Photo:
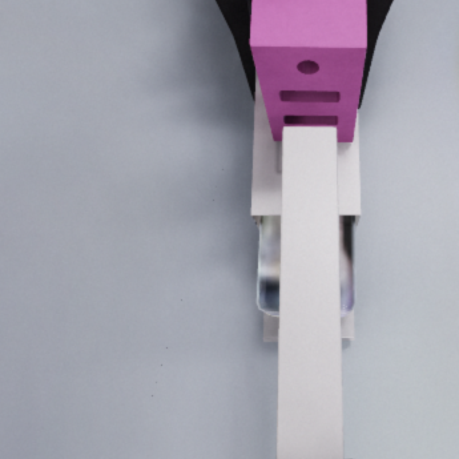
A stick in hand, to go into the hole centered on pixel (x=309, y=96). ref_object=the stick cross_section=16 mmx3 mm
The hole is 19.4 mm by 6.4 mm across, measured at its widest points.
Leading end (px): (309, 128)
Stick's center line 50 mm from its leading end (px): (310, 295)
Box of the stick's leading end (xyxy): [282, 125, 336, 131]
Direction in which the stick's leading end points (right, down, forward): [-0.02, -0.96, 0.30]
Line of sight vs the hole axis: 58 deg
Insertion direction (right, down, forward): [0.00, -0.97, 0.23]
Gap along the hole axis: 14.2 mm
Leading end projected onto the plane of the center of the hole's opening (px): (310, 86)
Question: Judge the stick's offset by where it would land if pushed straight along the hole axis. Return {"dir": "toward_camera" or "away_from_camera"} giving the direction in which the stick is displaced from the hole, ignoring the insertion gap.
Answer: {"dir": "toward_camera"}
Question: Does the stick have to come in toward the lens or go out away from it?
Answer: out
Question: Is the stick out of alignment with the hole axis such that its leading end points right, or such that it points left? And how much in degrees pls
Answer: Left, 1 deg
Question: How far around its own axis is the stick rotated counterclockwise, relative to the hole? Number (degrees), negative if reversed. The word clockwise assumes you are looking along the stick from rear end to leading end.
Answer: -1
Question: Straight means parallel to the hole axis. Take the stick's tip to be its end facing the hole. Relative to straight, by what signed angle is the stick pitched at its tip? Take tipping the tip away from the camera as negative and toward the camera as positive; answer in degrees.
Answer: -4°
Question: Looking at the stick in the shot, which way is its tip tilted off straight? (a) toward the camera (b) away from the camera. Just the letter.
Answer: b
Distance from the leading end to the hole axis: 5.6 mm
